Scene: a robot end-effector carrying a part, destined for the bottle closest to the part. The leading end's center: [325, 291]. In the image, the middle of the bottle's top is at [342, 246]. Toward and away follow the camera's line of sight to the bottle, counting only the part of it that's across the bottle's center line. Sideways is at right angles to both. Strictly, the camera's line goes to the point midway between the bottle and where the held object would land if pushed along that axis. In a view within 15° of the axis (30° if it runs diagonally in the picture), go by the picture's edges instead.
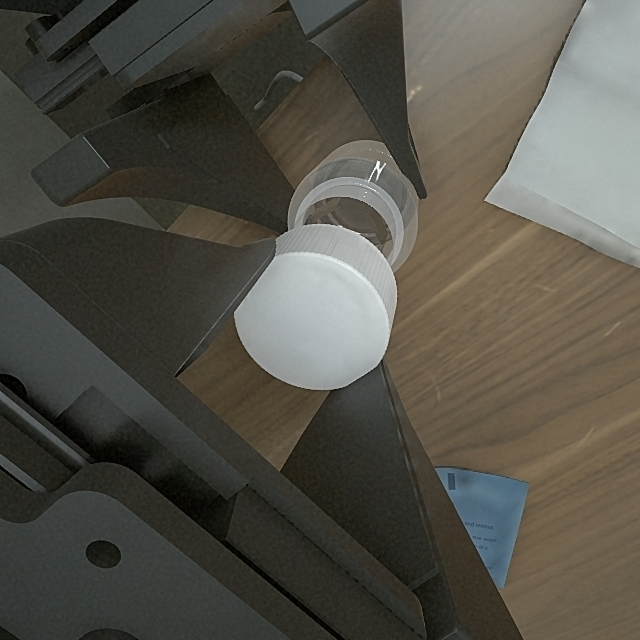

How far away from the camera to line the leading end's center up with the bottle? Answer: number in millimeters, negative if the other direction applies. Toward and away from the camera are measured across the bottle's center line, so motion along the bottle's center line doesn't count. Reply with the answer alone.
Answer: -1.9

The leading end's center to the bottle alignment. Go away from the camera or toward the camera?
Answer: Toward

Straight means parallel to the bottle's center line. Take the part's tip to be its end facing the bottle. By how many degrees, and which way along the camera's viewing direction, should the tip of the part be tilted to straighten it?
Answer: 5.2° away from the camera

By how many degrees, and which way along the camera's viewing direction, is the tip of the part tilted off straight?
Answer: 5.2° toward the camera

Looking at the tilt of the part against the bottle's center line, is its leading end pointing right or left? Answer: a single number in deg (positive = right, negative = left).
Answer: 0.7
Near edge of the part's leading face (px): [351, 230]
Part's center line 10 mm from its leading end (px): [316, 310]
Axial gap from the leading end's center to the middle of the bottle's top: 32.1 mm
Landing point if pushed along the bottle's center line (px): [341, 252]
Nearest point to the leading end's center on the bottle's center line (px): [325, 284]
